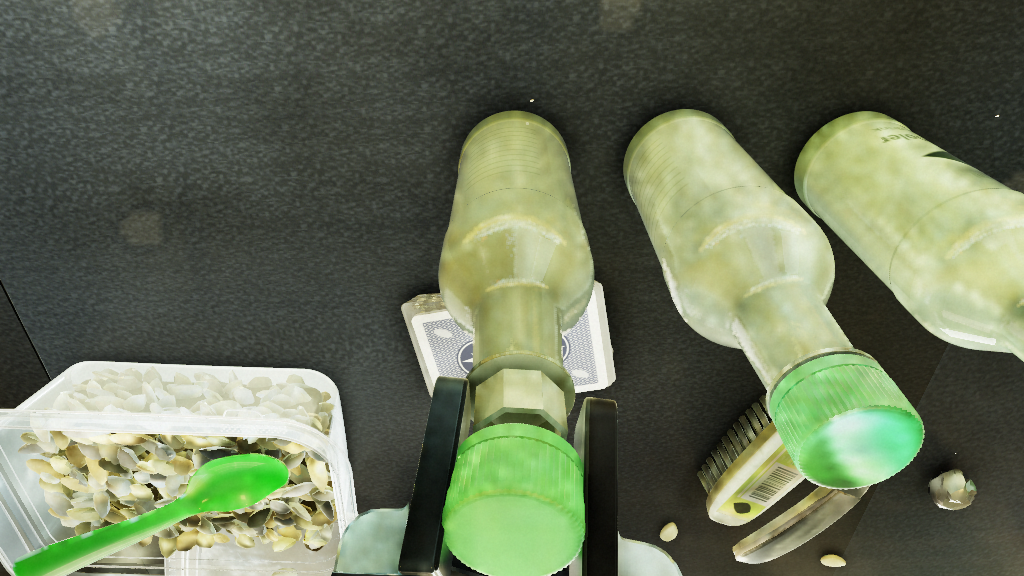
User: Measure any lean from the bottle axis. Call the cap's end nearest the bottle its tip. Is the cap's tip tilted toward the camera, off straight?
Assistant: No.
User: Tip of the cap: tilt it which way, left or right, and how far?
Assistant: 5° to the left
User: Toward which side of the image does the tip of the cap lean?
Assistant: Right
